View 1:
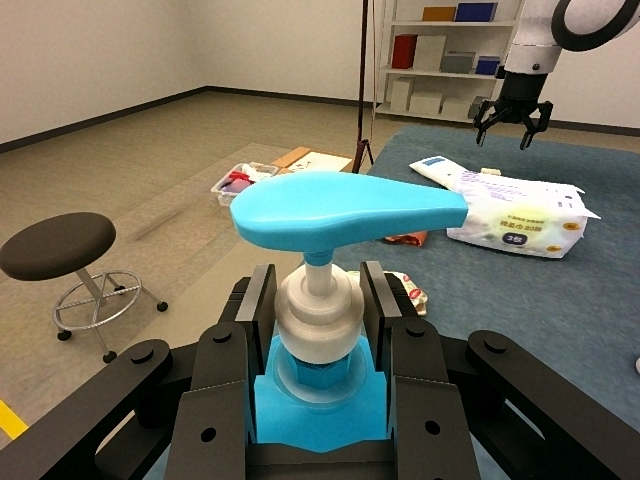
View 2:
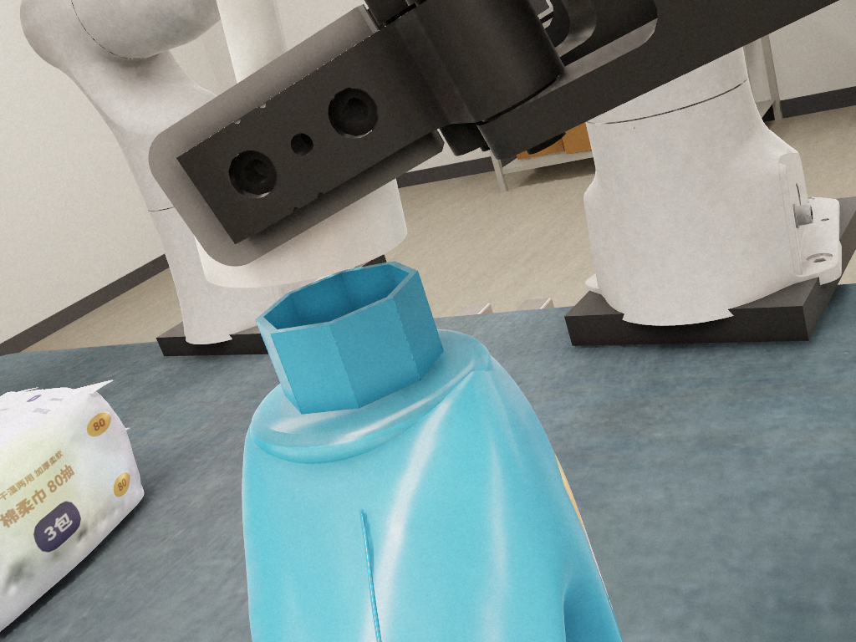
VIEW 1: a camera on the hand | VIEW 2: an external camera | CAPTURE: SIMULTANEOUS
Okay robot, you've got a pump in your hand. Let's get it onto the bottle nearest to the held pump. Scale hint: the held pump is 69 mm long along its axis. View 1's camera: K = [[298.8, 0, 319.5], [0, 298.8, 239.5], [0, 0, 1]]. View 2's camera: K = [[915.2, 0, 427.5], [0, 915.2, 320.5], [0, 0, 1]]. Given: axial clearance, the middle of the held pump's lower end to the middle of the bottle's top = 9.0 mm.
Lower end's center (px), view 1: [319, 322]
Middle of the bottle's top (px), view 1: [319, 339]
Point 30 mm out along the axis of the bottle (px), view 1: [318, 293]
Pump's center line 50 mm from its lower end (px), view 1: [317, 240]
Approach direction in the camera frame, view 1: [0.01, 0.79, 0.62]
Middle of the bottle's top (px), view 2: [336, 294]
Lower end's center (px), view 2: [306, 251]
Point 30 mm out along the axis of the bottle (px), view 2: [276, 130]
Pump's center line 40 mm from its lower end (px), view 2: [249, 11]
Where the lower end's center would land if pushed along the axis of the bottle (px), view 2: [324, 297]
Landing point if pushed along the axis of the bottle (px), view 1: [320, 335]

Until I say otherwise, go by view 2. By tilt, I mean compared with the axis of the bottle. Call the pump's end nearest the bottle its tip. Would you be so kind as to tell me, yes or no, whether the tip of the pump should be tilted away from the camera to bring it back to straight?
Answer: No

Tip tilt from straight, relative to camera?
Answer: 2° away from the camera.

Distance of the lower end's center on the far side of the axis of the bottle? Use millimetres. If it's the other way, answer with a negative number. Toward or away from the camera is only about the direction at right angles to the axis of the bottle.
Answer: 0.8

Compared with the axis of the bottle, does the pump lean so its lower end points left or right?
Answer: Left

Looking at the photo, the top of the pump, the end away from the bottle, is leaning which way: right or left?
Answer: right

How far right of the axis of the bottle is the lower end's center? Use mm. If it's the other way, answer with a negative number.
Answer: -2.1

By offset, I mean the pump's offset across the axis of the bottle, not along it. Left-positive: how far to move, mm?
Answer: -2.1 mm
